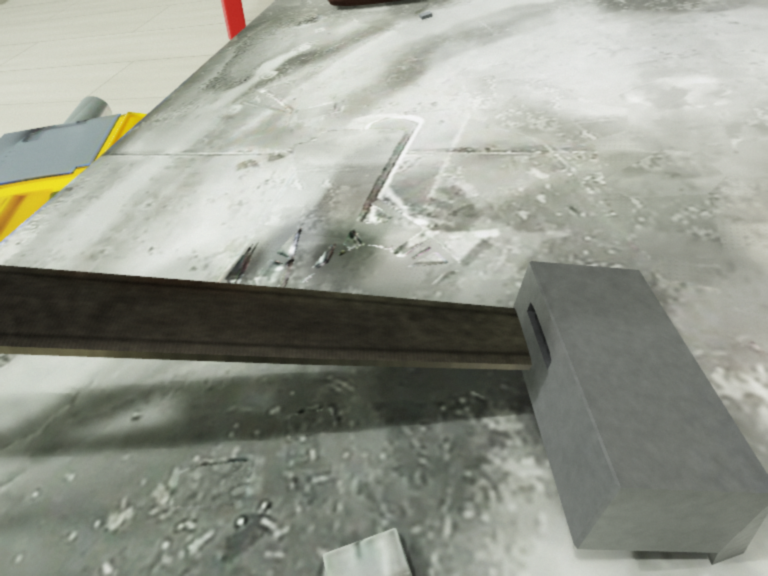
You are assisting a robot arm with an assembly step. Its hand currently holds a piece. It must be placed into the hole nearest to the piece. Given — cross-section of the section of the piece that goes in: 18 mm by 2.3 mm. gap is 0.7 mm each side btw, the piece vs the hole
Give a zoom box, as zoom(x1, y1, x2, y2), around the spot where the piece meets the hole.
zoom(310, 216, 670, 576)
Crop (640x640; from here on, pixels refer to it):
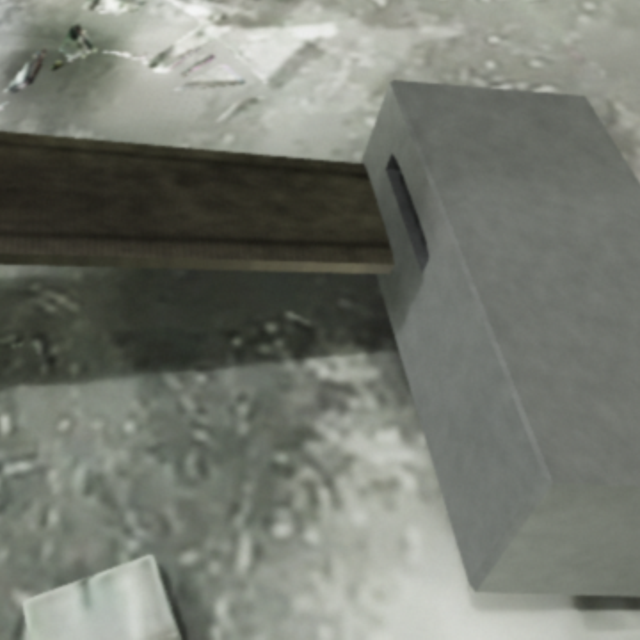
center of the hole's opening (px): [407, 208]
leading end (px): [377, 215]
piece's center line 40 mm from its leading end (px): [60, 195]
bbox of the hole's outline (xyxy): [385, 155, 429, 269]
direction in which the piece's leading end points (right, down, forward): [0.99, 0.07, 0.12]
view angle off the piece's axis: 69°
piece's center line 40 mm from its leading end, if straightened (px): [60, 193]
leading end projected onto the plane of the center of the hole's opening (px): [411, 217]

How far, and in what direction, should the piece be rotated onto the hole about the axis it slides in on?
3 degrees counterclockwise

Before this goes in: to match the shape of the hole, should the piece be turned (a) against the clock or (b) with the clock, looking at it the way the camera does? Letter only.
a

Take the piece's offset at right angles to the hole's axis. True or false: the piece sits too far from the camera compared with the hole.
False

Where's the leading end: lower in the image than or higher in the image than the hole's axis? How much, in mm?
lower, 1 mm

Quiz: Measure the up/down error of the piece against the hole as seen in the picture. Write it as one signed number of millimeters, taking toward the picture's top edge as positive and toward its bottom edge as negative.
-1 mm

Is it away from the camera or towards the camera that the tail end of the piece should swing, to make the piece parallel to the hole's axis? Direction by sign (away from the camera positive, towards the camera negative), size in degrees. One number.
+1

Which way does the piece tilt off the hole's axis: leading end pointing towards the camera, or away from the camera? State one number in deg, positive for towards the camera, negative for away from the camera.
-1
